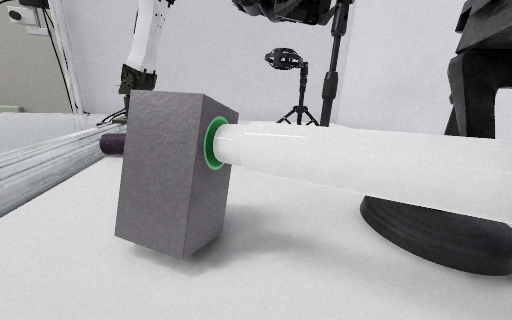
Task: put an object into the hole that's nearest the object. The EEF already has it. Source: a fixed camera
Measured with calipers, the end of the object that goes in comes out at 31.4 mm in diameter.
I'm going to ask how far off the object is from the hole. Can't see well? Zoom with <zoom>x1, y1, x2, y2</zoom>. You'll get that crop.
<zoom>150, 0, 450, 300</zoom>
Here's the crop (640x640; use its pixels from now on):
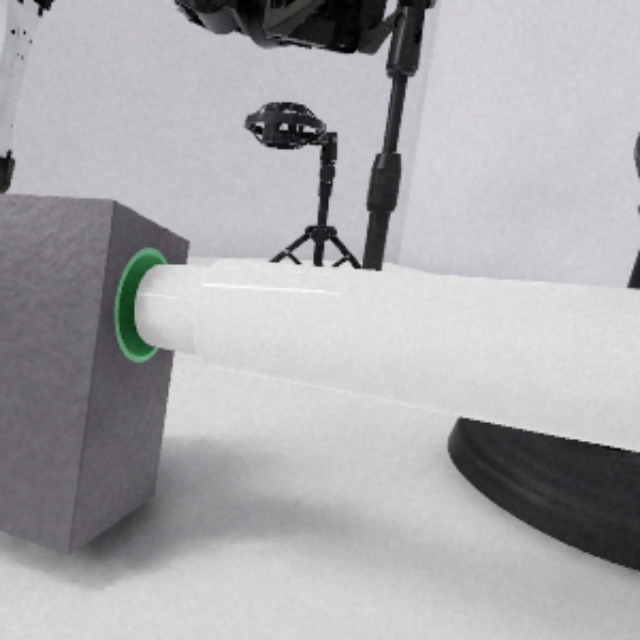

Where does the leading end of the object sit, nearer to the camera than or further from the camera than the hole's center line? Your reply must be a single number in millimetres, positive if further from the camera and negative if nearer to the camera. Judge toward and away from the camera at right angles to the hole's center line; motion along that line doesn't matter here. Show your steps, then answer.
Leading end at (156,305), hole at (147,306)
Gap along the axis ≈ 4.4 mm
Pushed straight in, it lands at (143,303)
Its miss has a component of 4.0 px nearer to the camera
Scale that way ≈ 1.59 px/mm
Offset = 4.0 / 1.59 = 2.5 mm
=> -2.5

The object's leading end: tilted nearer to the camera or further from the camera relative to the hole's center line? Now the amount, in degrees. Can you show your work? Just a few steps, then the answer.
If it were straight, the object would be seen about 62° from end-on
It's seen about 59° from end-on
Its tail end leans 62 - 59 = 3° nearer to the camera, so its leading end points further from the camera
=> Further, 3°

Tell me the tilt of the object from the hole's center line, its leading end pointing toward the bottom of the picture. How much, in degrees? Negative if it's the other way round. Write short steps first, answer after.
Leading end at (156,305)
50 mm back along its center line: (317,327)
If it were straight, that would be at (319,327)
The difference has a component of 0.4 px toward the top of the picture
At about 3.72 px/mm, that's 0.4 / 3.72 = 0.1 mm
Its tail end leans asin(0.1 / 50) = 0° that way
=> 0

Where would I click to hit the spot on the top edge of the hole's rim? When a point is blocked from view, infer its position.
(153,254)

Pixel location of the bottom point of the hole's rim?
(140,356)

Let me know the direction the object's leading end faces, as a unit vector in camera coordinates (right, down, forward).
[-0.92, -0.15, 0.37]

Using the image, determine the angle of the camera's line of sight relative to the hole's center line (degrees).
61°

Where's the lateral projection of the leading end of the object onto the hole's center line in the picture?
(159,307)
